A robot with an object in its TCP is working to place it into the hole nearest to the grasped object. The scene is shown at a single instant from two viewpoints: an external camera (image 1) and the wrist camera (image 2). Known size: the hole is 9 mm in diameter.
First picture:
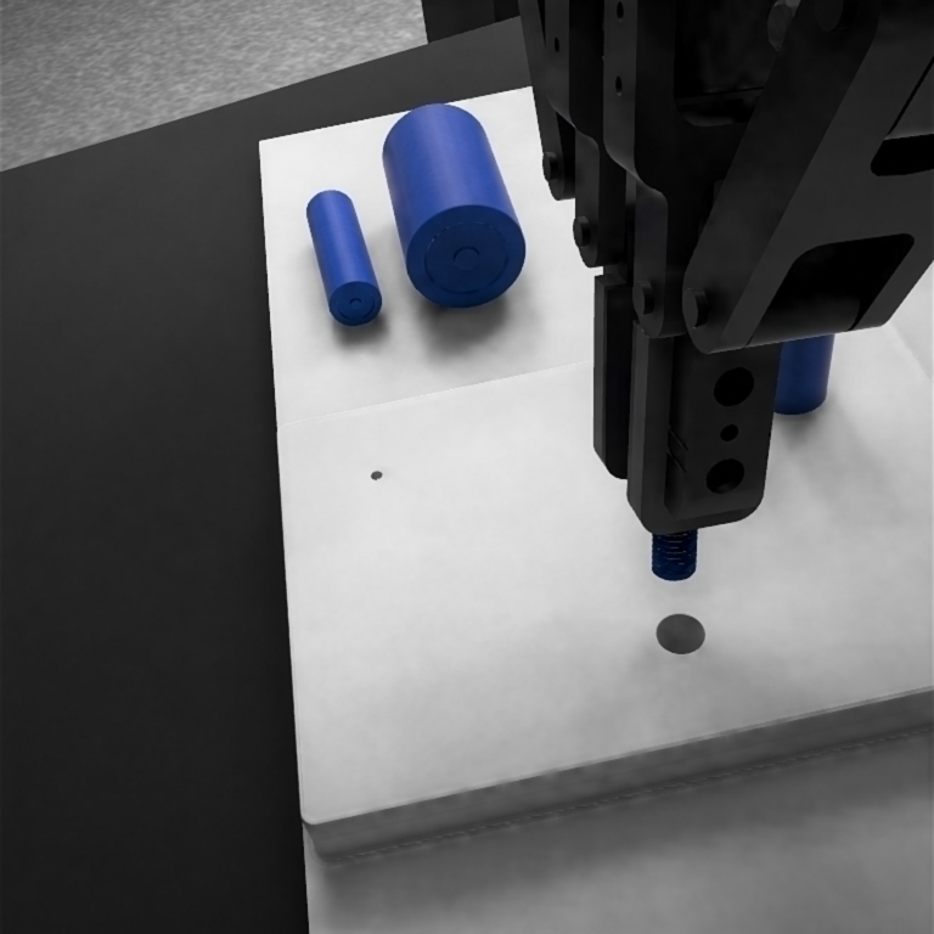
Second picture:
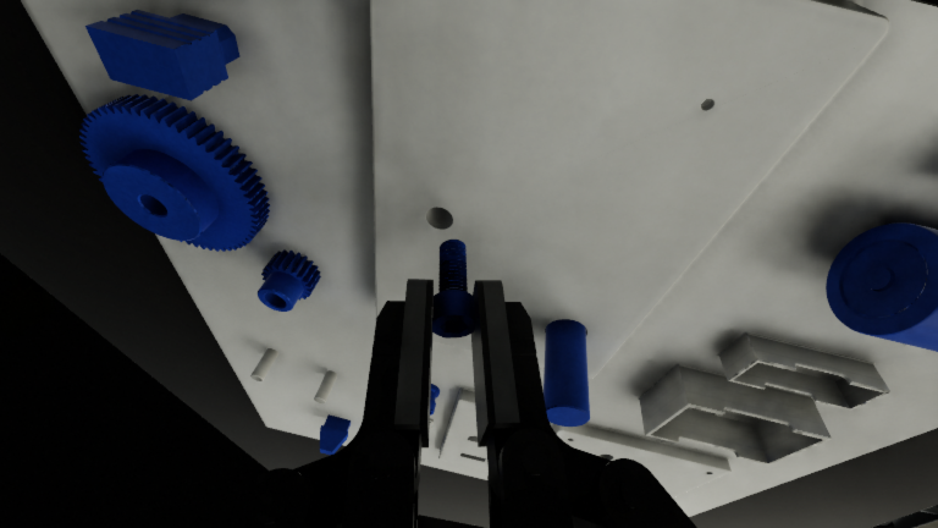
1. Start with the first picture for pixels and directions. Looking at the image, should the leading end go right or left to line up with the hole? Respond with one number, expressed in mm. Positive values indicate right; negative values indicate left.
1

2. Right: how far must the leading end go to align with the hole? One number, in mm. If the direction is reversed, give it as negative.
1

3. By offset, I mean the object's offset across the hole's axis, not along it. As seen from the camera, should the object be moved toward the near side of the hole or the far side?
near

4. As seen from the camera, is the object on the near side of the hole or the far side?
far

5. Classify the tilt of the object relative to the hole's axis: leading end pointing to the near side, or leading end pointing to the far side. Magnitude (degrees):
near side, 13°
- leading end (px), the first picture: (673, 569)
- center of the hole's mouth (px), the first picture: (680, 633)
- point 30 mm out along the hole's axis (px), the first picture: (683, 532)
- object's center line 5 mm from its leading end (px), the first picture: (674, 547)
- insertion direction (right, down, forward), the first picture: [0.13, 0.69, 0.71]
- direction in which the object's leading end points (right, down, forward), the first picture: [0.08, 0.84, 0.54]
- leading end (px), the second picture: (452, 247)
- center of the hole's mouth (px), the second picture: (439, 218)
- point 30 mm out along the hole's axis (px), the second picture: (415, 285)
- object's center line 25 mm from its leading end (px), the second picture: (453, 316)
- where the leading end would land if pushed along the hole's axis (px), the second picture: (459, 225)
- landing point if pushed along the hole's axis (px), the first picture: (673, 604)

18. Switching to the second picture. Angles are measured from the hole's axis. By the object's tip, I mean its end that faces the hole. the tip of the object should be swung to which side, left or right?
right

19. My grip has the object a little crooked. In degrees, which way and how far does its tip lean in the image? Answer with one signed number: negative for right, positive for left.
13°
